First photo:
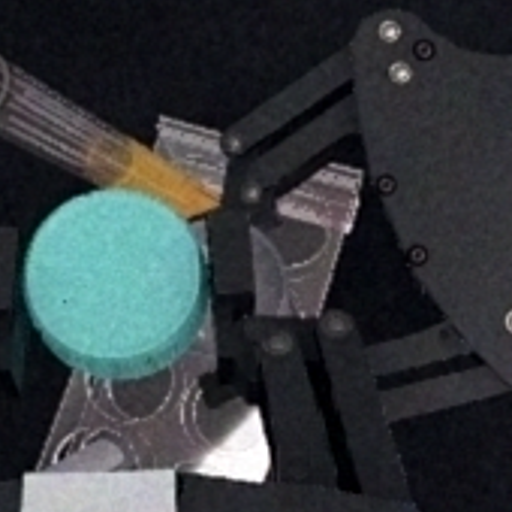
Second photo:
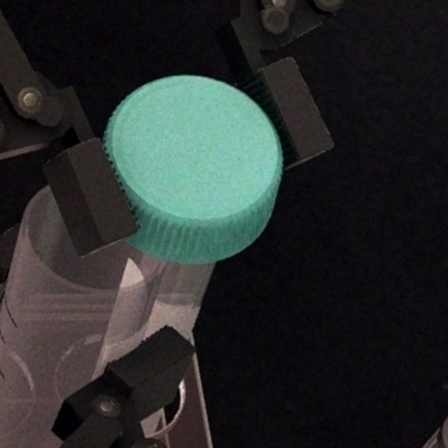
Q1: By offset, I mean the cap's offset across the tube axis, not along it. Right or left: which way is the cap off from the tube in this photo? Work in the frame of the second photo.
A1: It's off to the right.
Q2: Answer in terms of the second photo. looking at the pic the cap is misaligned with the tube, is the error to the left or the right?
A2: to the right
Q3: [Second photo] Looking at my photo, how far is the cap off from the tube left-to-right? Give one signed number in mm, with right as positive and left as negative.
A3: +13.1 mm
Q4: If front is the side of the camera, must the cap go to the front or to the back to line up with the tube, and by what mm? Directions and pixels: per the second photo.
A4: To the front, 12.2 mm.
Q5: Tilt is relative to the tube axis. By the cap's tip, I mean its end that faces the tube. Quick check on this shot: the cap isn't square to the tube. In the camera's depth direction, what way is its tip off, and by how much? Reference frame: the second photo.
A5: Away from the camera, 9°
